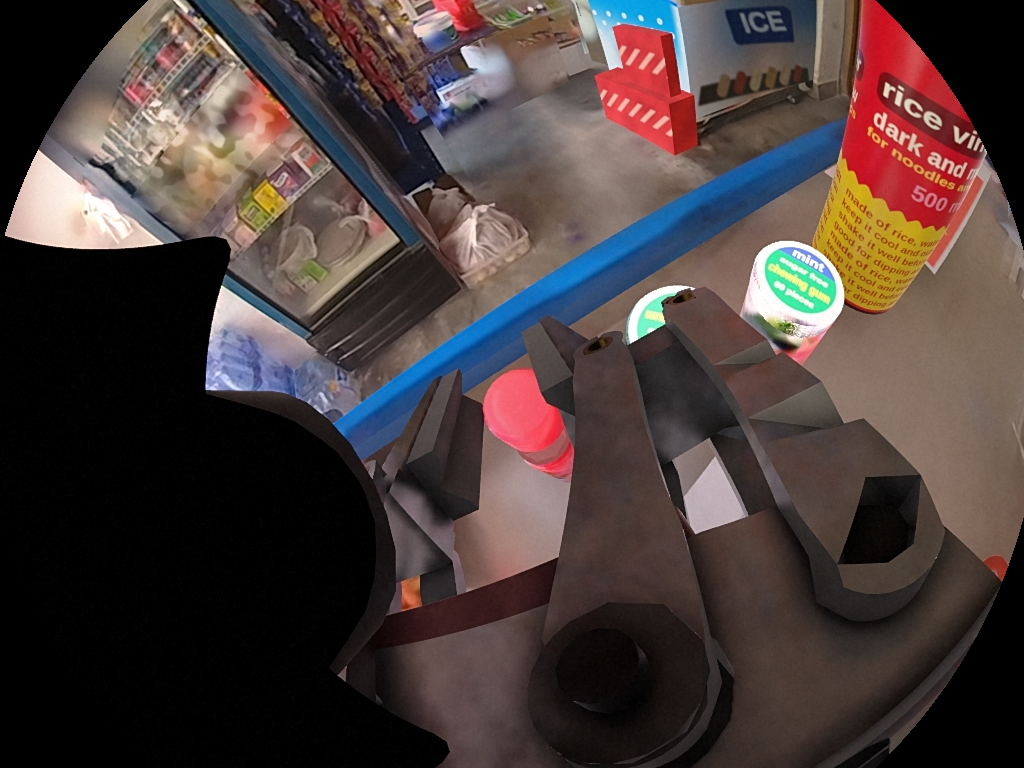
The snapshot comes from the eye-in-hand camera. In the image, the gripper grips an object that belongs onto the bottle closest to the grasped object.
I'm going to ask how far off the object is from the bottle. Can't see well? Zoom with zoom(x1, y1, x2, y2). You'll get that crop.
zoom(440, 350, 580, 490)
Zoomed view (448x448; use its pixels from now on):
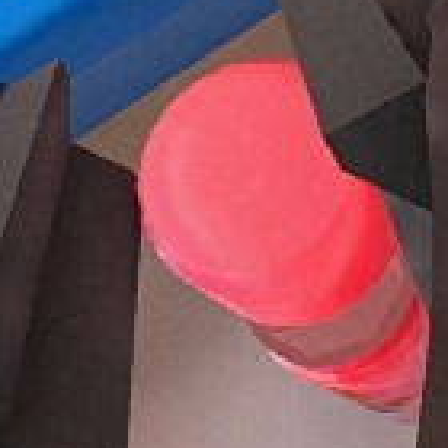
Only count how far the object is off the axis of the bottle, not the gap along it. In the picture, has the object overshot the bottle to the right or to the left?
It has overshot to the right.
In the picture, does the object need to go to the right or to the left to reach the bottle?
It needs to go to the left.
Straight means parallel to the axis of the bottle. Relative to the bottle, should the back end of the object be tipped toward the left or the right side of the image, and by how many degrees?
Toward the left side, 2 degrees
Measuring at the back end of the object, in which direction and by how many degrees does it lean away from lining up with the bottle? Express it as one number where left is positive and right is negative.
-2°
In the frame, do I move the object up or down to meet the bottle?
down
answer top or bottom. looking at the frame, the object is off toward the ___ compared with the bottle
top
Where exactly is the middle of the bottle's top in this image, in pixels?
(284, 244)
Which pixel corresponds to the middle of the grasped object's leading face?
(293, 215)
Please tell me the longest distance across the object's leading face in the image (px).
227 px
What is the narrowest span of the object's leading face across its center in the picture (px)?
206 px
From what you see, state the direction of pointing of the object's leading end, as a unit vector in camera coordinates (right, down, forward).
[0.33, 0.37, 0.87]
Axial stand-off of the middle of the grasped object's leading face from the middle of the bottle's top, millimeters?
3.1 mm
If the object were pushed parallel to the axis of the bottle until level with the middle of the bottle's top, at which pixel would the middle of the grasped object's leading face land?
(301, 222)
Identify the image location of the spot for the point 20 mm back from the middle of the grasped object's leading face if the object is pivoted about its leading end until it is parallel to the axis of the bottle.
(237, 165)
